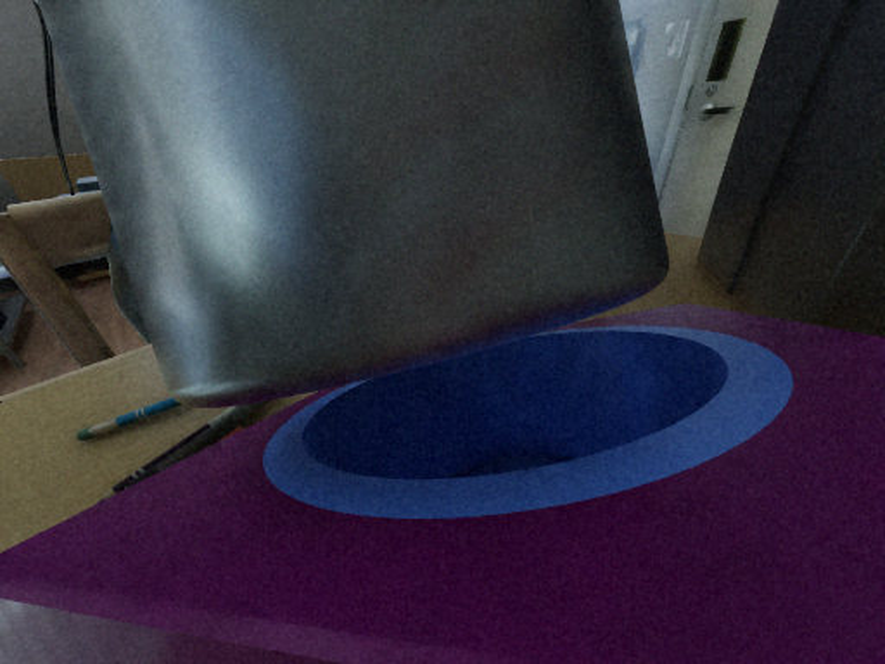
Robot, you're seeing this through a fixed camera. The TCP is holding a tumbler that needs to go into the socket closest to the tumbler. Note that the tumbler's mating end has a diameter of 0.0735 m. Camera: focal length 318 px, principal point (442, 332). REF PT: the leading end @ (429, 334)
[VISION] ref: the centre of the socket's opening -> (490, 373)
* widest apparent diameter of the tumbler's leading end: 505 px
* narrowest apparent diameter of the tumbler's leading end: 42 px
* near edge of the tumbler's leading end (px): (392, 379)
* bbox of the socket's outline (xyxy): [301, 330, 725, 479]
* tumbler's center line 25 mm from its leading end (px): (394, 198)
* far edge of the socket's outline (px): (475, 346)
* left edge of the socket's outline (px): (320, 409)
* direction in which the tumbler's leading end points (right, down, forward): [0.25, 0.97, 0.07]
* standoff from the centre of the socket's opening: 11 mm
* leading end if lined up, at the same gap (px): (479, 319)
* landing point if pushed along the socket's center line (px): (443, 394)
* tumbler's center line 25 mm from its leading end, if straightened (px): (397, 195)
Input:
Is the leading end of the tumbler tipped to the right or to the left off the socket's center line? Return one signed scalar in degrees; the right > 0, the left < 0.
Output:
1.8
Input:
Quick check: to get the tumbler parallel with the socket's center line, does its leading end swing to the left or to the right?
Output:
left
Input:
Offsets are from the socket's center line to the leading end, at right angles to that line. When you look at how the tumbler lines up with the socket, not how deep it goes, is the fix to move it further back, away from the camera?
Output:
Yes
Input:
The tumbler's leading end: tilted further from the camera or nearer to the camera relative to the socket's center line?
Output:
nearer
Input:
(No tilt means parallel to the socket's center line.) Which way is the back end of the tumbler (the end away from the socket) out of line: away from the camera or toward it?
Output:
Away from the camera
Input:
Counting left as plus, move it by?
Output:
-10 mm
